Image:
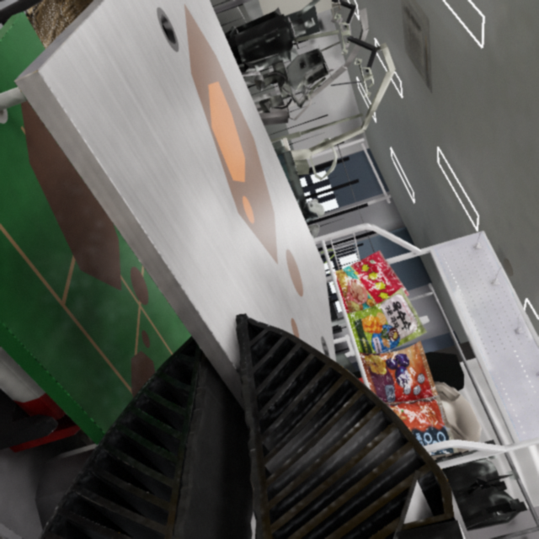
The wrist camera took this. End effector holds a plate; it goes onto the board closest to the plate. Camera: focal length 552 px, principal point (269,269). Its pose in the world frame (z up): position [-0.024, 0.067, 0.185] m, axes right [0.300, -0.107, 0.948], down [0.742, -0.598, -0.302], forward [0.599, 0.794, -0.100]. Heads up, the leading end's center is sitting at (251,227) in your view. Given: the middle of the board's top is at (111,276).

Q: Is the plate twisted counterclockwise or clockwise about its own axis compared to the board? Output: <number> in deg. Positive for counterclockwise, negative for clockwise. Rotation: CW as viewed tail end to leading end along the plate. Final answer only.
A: -3
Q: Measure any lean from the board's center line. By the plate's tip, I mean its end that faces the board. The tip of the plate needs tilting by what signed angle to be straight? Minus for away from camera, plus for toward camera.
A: +8°
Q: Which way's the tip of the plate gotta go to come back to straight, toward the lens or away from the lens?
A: Toward
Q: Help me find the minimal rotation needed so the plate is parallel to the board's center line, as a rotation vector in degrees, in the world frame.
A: [-6, 4, 0]
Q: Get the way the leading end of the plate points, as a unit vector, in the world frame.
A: [0.08, 0.11, -0.99]
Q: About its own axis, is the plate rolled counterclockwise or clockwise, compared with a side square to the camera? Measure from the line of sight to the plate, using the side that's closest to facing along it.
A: counterclockwise
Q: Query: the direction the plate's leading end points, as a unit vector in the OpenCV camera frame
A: [-0.93, 0.29, 0.24]
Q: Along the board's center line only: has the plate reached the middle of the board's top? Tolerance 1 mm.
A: no
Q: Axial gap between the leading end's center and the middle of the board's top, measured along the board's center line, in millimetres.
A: 44.0 mm
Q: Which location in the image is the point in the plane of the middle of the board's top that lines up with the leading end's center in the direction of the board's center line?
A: (111,273)
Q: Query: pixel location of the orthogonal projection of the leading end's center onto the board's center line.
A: (252,230)
